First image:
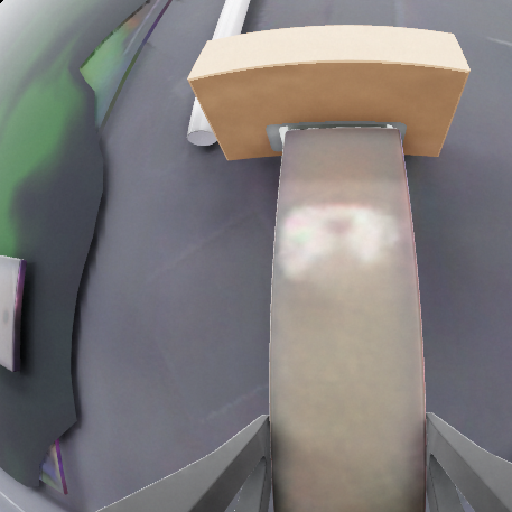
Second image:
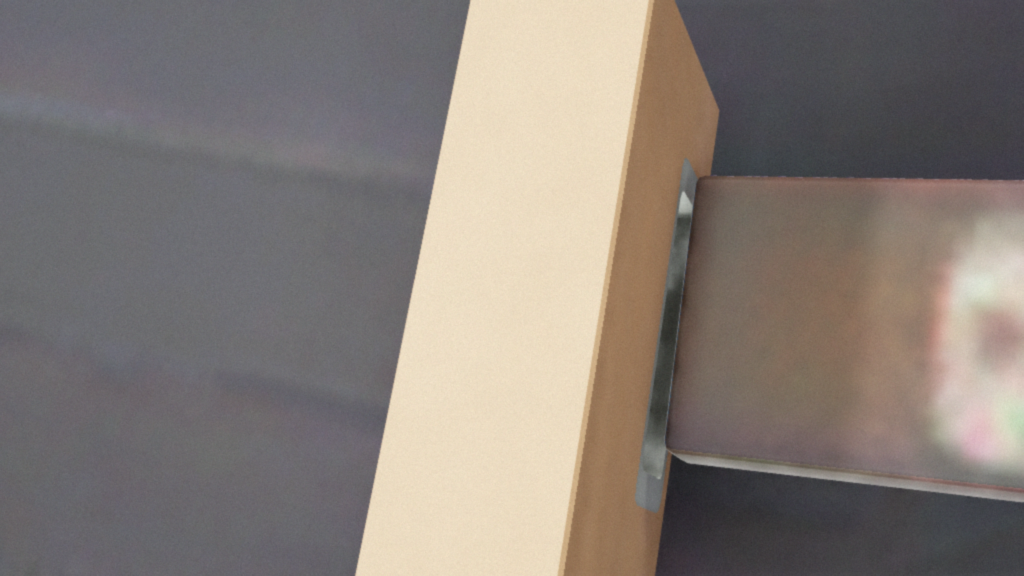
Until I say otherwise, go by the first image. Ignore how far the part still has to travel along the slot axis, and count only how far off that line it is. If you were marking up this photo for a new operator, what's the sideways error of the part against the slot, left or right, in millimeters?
Right, 3.0 mm
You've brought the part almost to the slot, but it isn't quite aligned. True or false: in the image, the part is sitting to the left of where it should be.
False
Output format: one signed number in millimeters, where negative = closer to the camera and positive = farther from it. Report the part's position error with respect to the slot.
-2.0
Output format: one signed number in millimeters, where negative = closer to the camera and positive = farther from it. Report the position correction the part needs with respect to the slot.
2.0
